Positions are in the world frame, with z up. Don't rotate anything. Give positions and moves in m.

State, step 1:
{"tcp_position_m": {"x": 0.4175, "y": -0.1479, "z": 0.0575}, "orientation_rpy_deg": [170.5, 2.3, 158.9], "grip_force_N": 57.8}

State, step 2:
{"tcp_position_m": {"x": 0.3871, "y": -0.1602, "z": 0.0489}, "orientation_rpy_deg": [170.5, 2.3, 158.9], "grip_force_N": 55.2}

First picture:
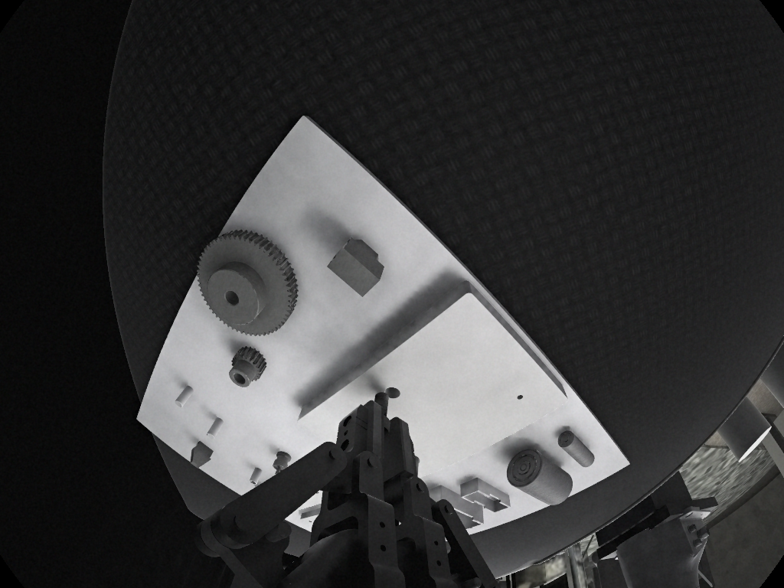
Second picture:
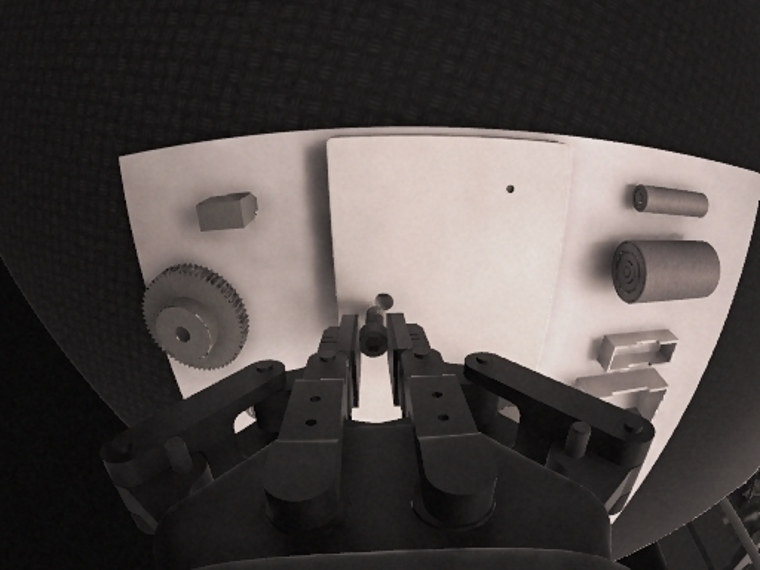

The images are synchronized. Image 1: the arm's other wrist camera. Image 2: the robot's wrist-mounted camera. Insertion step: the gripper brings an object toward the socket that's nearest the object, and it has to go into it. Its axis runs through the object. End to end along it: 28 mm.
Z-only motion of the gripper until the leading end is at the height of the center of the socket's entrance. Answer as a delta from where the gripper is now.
{"x": 0.0000, "y": 0.0000, "z": -0.0035}
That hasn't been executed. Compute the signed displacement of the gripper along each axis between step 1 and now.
{"x": -0.0304, "y": -0.0123, "z": -0.0086}
